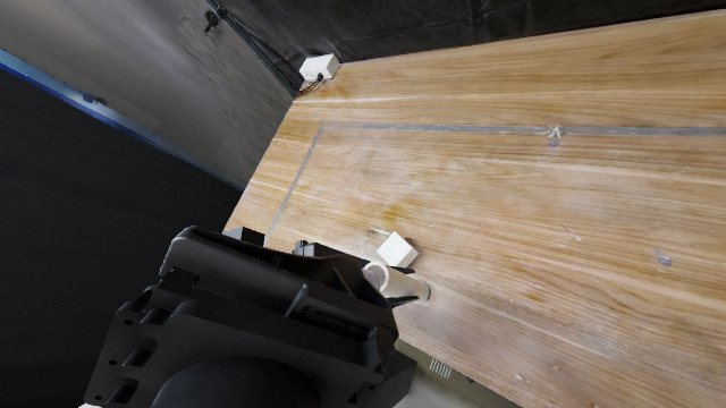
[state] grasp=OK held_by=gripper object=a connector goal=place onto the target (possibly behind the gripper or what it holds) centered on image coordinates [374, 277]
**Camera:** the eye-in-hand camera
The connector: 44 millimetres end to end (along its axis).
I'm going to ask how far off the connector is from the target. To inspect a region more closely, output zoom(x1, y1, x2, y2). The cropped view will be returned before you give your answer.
zoom(300, 240, 420, 360)
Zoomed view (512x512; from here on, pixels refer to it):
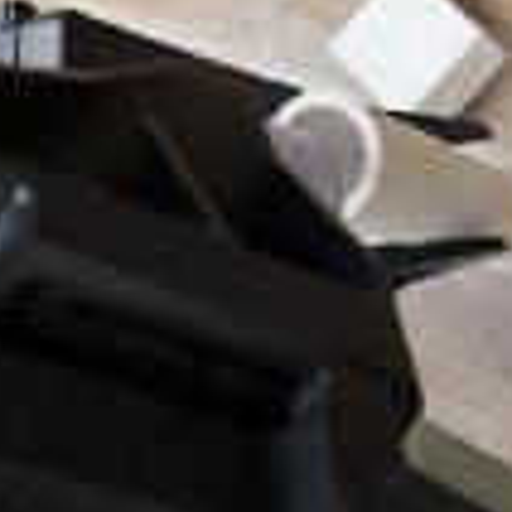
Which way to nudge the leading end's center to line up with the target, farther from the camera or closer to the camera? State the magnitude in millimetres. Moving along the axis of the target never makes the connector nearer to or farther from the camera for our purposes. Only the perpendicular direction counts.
farther, 1.3 mm
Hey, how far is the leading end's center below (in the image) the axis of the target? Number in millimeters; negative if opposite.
12.9
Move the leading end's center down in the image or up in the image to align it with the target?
up
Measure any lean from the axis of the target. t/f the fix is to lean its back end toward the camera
true
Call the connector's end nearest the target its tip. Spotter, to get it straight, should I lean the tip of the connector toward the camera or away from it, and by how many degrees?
Away from the camera, 26°
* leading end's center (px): (287,219)
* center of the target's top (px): (319,156)
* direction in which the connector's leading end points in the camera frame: [0.78, 0.34, 0.52]
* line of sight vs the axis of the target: 25°
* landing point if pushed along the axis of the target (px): (309,223)
